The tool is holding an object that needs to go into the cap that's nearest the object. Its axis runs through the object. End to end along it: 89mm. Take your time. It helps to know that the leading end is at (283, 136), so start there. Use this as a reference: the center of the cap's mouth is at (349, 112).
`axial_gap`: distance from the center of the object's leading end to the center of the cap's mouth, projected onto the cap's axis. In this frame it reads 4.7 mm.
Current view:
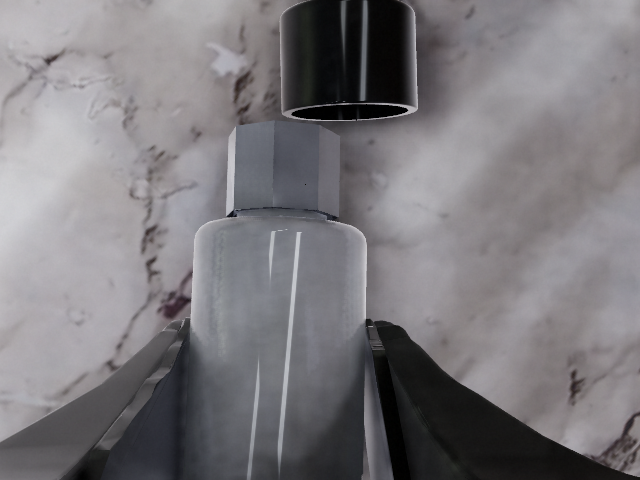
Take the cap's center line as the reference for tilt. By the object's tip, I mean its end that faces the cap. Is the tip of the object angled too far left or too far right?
Too far right
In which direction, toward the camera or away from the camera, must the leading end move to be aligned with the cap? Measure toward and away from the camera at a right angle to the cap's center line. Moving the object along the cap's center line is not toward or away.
Away
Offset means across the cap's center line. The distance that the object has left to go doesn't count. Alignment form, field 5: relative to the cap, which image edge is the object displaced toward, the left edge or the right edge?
Left edge
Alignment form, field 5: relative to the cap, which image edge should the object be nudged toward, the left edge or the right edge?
Right edge
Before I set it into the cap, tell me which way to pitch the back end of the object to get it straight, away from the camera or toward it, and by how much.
Away from the camera by 10°
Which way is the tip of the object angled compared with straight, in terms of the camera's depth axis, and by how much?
Away from the camera, 10°
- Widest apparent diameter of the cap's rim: 118 px
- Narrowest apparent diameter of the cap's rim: 16 px
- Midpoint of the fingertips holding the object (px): (277, 318)
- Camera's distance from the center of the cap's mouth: 14.9 cm
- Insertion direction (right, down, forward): [-0.03, -1.00, -0.05]
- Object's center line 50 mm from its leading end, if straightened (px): (292, 379)
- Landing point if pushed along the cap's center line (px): (283, 112)
